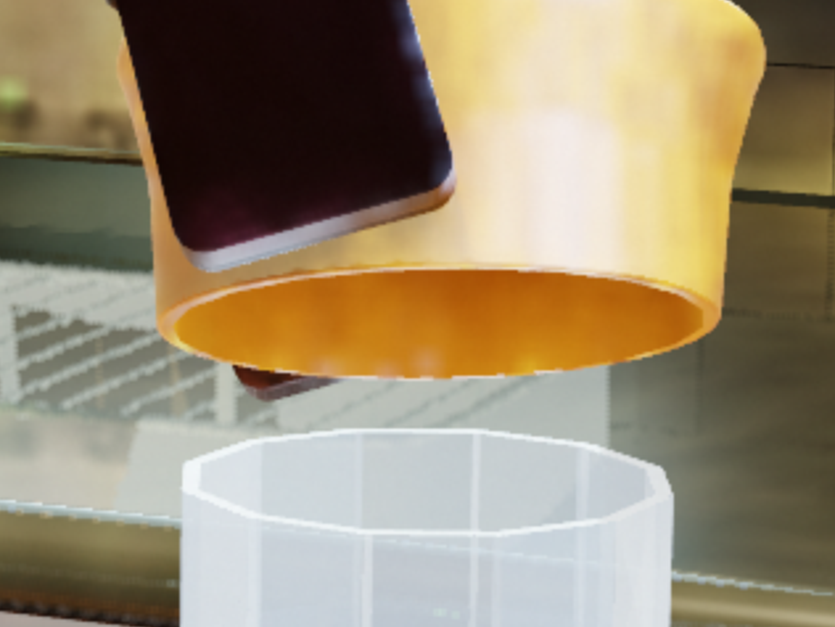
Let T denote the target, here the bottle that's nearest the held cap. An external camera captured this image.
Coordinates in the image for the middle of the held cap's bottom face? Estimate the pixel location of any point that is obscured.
[438, 326]
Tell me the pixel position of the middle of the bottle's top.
[421, 478]
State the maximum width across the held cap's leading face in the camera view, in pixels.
565
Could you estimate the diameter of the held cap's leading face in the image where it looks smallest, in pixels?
115
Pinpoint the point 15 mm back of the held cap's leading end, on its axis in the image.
[434, 144]
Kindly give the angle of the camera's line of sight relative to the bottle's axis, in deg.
77
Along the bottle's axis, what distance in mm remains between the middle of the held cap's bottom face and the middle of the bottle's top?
14.2 mm
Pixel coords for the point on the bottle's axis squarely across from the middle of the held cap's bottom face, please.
[424, 308]
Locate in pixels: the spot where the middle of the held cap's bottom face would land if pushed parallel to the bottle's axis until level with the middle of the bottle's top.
[435, 499]
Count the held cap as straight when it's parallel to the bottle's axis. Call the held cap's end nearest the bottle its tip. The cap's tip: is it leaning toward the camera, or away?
toward
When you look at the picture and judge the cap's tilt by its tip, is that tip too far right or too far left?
The tip is too far right.
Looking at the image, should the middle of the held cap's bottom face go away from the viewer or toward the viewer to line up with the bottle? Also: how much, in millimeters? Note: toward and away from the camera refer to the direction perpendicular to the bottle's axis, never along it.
7.7 mm away
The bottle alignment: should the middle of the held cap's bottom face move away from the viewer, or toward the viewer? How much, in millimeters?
7.7 mm away
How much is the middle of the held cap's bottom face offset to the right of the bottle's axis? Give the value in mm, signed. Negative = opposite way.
1.2
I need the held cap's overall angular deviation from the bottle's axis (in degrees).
23
